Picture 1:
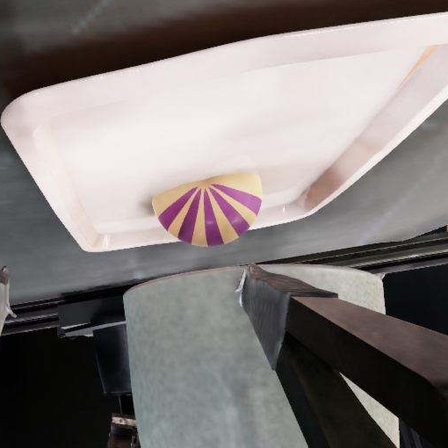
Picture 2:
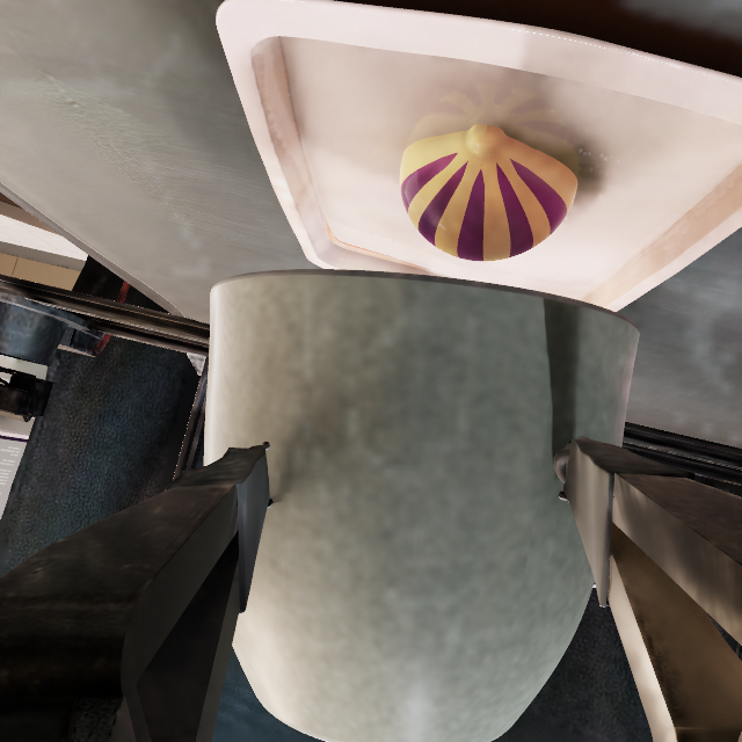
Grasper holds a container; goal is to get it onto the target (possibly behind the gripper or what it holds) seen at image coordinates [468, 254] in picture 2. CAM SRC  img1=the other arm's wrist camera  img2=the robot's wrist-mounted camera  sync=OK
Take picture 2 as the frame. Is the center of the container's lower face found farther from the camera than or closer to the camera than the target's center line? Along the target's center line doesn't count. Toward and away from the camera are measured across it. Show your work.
Picture 2: leading end at (420, 316), target at (468, 254)
Picture 1: leading end at (246, 291), target at (217, 243)
Let g be the gap along the axis, d the offset away from picture 2's camera, and s the offset to the right in picture 2
s ≈ -10.1 mm
In picture 2 it looks 20.9 mm out along the axis: 0.95 g + 0.32 d + 0.01 s = 20.9
In picture 1 it looks 26.6 mm out along the axis: 0.98 g - 0.18 d - 0.03 s = 26.6
Solving: g = 25.2 mm, d = -9.1 mm
Final answer: Closer
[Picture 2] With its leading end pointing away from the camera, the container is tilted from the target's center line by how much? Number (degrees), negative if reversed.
-4
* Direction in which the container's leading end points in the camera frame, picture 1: [-0.01, -0.93, 0.37]
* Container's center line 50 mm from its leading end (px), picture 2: (404, 482)
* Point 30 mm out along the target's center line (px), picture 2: (447, 344)
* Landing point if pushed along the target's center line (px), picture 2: (438, 238)
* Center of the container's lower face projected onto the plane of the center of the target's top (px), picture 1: (234, 243)
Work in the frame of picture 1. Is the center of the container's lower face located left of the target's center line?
No
